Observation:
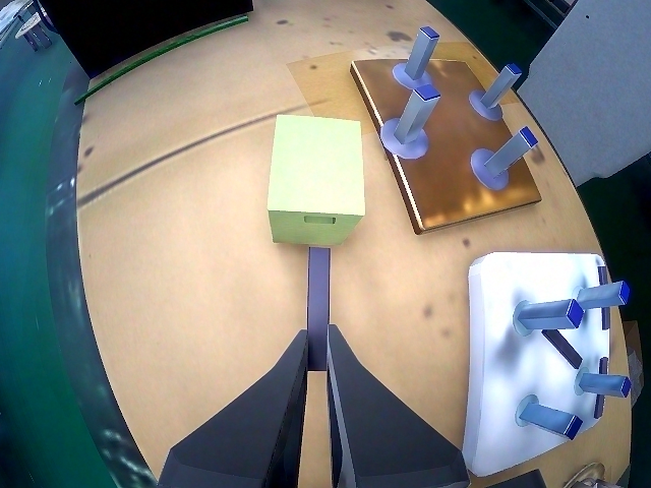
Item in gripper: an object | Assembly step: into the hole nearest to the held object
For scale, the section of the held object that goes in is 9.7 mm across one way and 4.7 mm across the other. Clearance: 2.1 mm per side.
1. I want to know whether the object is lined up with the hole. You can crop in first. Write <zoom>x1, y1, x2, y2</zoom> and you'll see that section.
<zoom>260, 200, 390, 330</zoom>
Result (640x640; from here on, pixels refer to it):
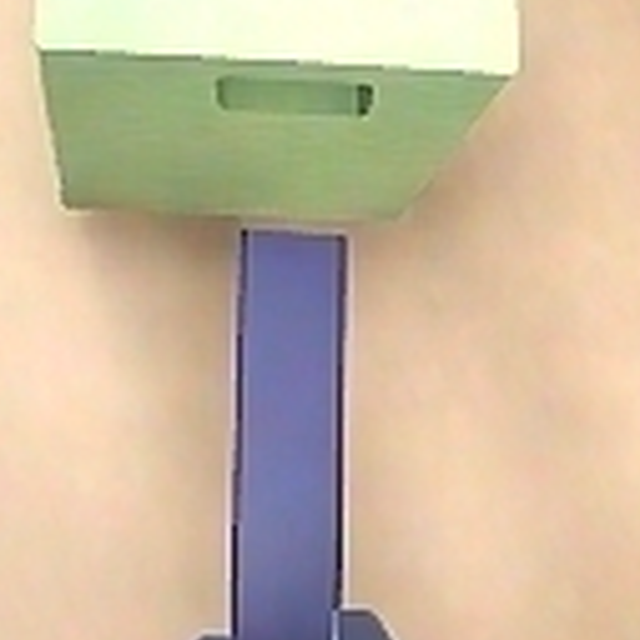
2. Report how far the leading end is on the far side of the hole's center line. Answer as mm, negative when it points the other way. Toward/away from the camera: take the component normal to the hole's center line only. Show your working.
Leading end at (294, 231), hole at (294, 97)
Gap along the axis ≈ 10.4 mm
Pushed straight in, it lands at (296, 117)
Its miss has a component of 19.7 px away from the camera
Scale that way ≈ 3.64 px/mm
Offset = 19.7 / 3.64 = 5.4 mm
Answer: 5.4
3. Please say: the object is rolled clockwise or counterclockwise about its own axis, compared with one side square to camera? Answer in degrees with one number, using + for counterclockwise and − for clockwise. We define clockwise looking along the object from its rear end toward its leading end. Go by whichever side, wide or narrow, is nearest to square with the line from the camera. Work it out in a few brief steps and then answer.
Across its leading end, its midline runs from (240, 228) to (349, 234)
Square to the camera, that would run from (240, 230) to (349, 232)
So it's rolled about 6° clockwise
Answer: -6
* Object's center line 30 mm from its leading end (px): (286, 579)
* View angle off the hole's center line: 71 degrees
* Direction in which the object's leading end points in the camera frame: [0.02, -0.97, 0.25]
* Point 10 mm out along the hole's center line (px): (292, 211)
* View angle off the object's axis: 76 degrees
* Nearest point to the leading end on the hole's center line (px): (292, 216)
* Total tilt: 1 degree
